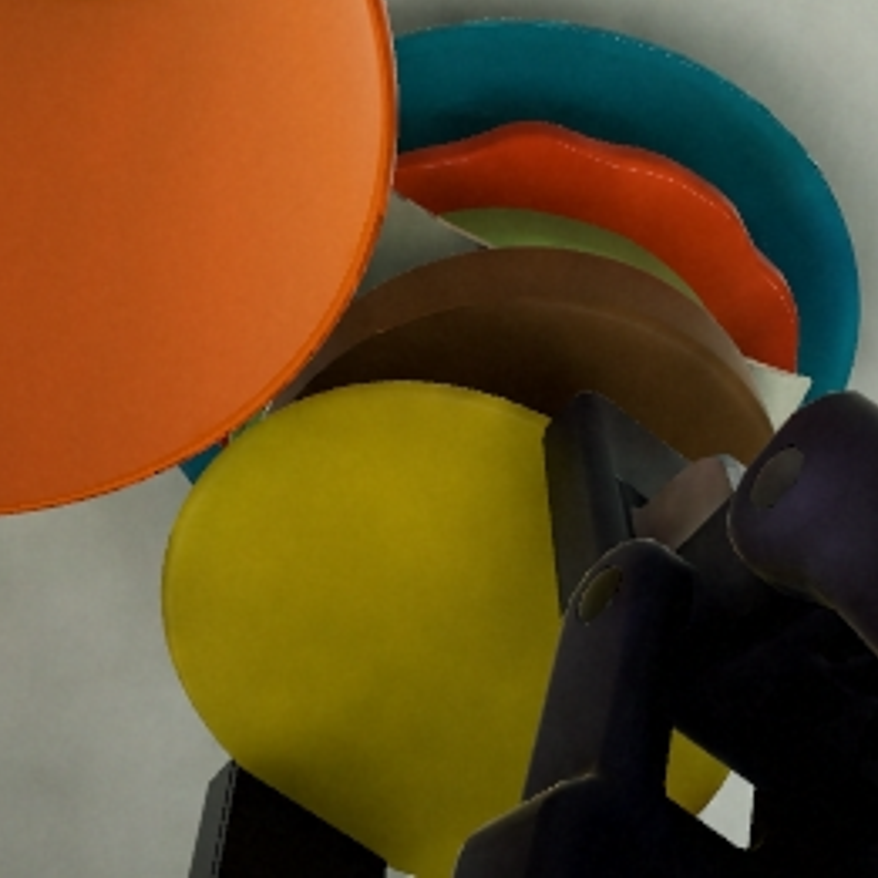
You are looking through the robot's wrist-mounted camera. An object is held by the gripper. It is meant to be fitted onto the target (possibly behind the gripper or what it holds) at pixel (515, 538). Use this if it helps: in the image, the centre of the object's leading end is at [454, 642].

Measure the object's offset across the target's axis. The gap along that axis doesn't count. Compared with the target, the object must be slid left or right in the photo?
Right
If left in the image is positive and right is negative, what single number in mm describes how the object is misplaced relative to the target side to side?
+7.7 mm
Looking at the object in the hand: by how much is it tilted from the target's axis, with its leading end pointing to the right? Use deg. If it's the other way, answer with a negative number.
-1
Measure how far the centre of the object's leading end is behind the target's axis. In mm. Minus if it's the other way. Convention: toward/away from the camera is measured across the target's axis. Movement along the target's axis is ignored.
-0.3
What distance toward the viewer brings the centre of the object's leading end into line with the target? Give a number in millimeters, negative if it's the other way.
-0.3
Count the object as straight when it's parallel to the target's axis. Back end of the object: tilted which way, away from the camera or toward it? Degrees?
Toward the camera, 16°
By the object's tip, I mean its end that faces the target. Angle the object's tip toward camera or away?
toward
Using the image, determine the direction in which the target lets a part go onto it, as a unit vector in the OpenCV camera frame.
[-0.05, -0.55, 0.83]
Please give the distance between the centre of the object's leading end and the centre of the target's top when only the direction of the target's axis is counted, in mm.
16.4 mm
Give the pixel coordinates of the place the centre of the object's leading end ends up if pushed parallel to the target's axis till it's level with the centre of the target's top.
[451, 539]
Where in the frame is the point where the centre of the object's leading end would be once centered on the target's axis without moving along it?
[523, 640]
